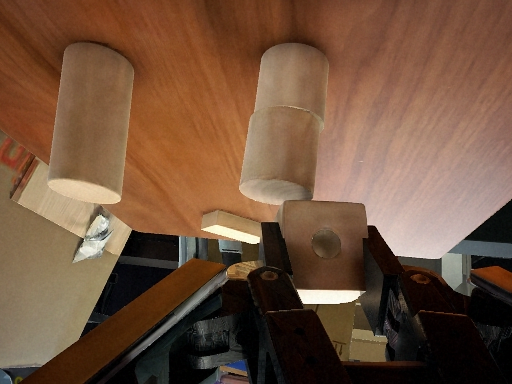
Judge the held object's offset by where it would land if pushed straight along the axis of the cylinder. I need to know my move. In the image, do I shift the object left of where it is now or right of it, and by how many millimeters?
Left of it, 15.3 mm
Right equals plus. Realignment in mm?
-15.3 mm
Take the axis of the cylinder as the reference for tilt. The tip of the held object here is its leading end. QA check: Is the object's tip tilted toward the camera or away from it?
The tip is tilted 2° away from the camera.
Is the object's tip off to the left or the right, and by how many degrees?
The left, 6°
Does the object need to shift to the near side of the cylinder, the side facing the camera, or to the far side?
far
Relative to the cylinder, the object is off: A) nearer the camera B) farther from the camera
A
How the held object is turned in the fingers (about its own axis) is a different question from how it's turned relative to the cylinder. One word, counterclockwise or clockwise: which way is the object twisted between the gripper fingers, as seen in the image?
clockwise
